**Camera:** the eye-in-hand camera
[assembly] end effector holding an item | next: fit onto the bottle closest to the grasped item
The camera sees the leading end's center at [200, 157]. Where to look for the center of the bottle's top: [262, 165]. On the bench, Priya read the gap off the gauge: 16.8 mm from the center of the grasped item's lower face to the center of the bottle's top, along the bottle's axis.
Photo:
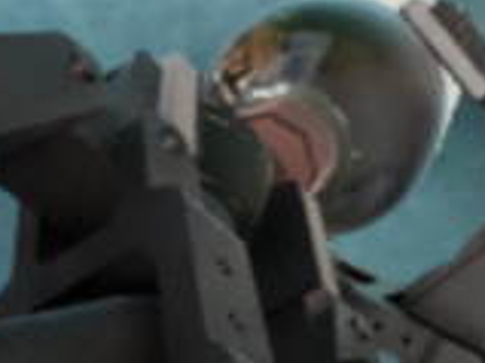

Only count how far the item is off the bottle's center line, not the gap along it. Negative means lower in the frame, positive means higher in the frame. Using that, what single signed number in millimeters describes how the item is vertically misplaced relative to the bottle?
+5.1 mm
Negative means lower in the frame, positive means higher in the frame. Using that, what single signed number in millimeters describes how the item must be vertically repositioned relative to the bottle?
-5.1 mm
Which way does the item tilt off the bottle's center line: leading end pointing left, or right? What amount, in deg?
2° left
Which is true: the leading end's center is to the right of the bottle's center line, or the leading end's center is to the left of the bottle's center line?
left
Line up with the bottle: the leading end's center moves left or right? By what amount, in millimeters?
7.8 mm right
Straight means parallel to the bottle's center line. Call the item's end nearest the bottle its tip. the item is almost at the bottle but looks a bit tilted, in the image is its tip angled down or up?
its tip is angled up.
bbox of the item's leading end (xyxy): [129, 98, 273, 210]
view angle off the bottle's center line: 22°
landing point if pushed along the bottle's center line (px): [227, 140]
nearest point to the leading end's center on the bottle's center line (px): [237, 185]
